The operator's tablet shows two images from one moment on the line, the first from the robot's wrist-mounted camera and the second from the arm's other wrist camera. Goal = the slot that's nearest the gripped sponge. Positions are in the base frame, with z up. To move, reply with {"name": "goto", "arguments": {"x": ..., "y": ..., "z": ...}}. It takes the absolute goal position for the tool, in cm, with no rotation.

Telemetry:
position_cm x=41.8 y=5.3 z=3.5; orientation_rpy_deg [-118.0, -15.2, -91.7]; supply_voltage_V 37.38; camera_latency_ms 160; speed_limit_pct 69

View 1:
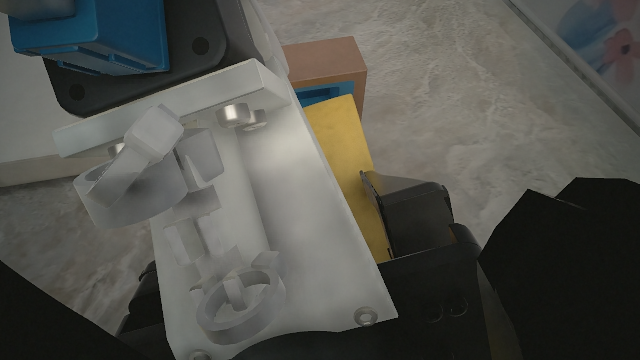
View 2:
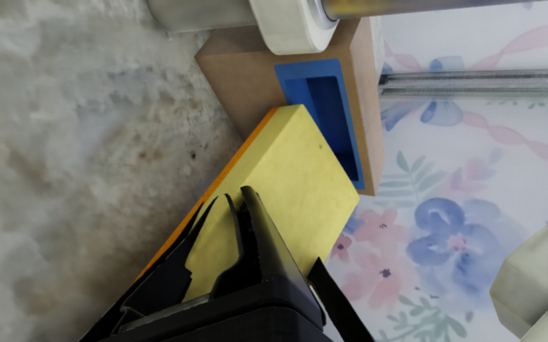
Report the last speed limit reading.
69%
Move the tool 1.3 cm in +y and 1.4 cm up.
{"name": "goto", "arguments": {"x": 41.8, "y": 6.6, "z": 4.9}}
